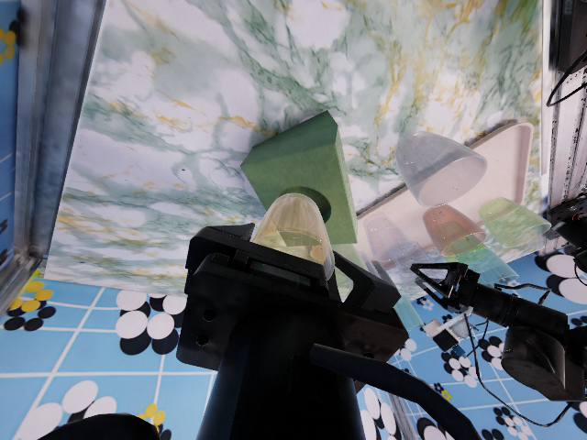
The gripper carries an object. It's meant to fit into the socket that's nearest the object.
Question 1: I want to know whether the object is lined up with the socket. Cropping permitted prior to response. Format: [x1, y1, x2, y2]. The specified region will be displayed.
[250, 160, 370, 280]
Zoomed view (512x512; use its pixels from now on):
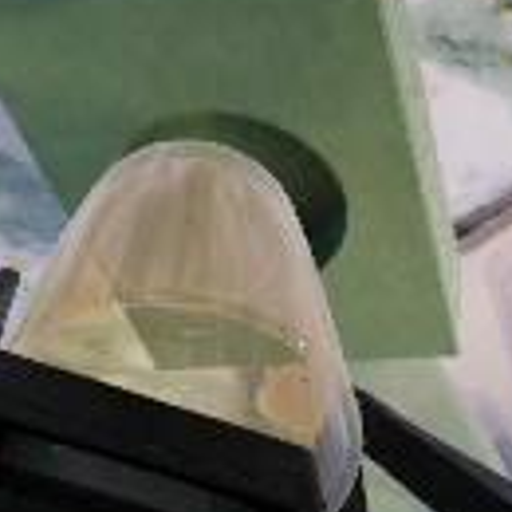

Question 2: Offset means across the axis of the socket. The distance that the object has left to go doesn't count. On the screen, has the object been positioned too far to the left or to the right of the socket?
It has been positioned too far to the left.

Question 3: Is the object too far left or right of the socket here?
left

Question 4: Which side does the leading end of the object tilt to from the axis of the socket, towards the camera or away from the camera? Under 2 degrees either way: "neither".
away

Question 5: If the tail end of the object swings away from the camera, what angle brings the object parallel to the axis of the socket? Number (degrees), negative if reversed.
+14

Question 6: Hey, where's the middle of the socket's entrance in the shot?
[224, 210]

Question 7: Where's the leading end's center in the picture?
[190, 230]

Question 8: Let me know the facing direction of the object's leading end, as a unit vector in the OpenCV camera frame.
[0.06, -0.56, 0.82]

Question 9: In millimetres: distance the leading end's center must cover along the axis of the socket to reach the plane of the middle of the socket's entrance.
9.7 mm

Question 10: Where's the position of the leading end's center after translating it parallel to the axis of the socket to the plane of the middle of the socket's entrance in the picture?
[197, 205]
